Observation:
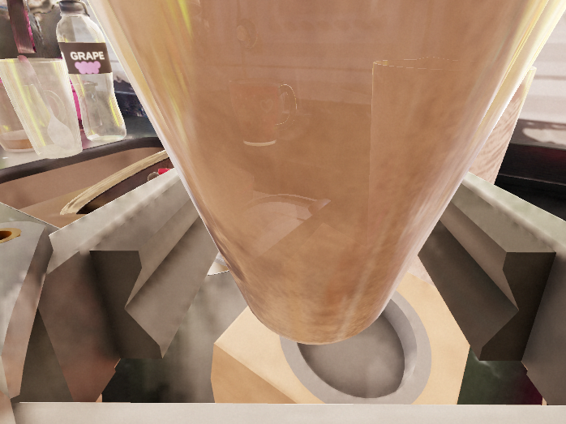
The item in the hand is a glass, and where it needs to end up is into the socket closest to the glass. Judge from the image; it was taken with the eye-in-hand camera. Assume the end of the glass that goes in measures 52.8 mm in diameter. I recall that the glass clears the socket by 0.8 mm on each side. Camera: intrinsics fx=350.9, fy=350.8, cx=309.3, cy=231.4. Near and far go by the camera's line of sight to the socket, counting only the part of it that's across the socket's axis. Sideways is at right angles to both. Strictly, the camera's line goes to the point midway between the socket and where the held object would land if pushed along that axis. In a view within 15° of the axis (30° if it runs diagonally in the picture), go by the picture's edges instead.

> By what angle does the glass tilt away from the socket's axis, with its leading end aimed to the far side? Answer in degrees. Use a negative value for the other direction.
14
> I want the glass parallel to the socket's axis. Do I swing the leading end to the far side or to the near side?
near side
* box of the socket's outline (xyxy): [294, 279, 417, 398]
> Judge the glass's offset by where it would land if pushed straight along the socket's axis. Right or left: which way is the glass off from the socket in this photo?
It's off to the left.
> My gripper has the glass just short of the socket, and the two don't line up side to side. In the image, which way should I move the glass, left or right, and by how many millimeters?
Right, 23.8 mm
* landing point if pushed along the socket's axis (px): (296, 322)
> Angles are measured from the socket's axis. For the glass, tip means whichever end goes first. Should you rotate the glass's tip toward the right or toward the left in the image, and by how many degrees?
Toward the left, 8°
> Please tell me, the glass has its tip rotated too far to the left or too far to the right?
Too far to the right.
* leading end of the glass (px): (316, 274)
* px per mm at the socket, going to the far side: 1.9
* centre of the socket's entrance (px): (356, 331)
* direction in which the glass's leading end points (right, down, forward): [0.00, 0.59, 0.81]
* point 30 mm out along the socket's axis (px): (383, 291)
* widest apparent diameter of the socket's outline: 133 px
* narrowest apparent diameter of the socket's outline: 106 px
